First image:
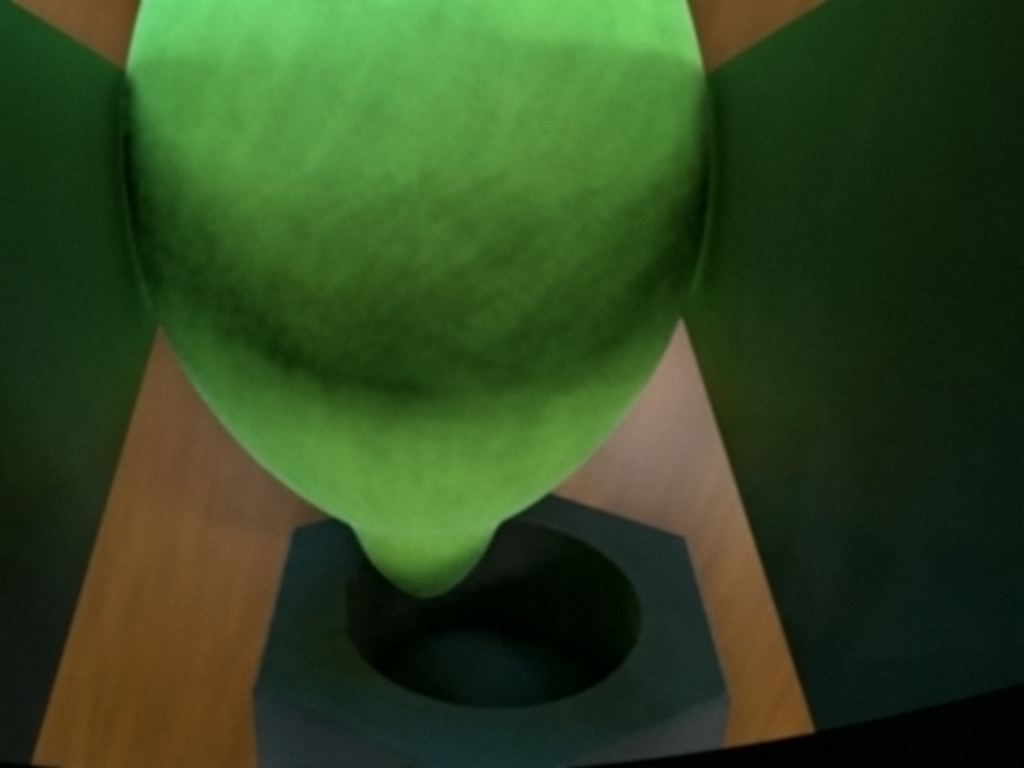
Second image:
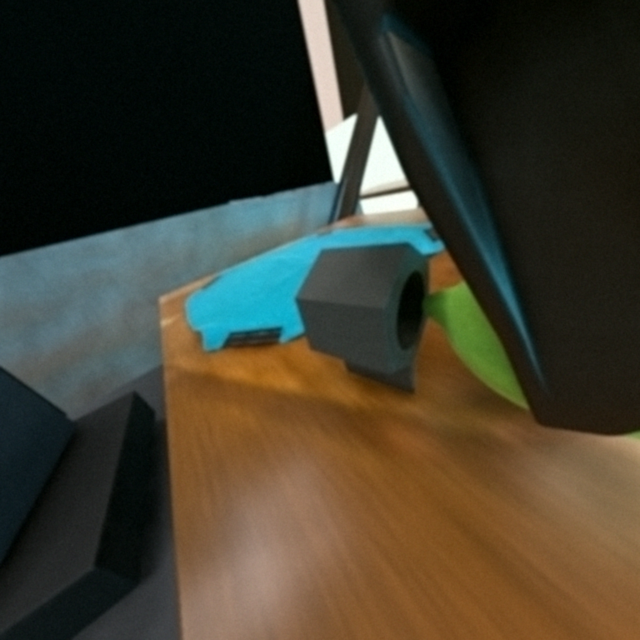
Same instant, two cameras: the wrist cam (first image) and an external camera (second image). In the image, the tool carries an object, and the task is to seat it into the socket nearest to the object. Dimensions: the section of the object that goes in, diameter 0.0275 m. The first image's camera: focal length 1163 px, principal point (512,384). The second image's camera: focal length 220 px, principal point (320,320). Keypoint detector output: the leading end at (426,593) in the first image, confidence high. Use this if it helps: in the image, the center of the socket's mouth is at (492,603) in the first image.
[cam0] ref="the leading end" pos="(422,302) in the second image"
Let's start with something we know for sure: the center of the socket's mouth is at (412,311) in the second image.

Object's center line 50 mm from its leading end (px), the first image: (418,36)
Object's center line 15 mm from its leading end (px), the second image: (471,312)
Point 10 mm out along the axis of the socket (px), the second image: (444,315)
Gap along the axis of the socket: 1 mm
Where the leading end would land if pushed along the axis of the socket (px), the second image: (418,301)
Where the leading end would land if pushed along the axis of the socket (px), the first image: (426,605)
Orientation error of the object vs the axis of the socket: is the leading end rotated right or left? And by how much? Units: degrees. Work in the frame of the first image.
Right, 2°
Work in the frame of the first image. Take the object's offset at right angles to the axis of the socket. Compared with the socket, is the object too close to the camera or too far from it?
Too close
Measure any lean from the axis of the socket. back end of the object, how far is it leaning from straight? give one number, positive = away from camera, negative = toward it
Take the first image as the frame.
+9°
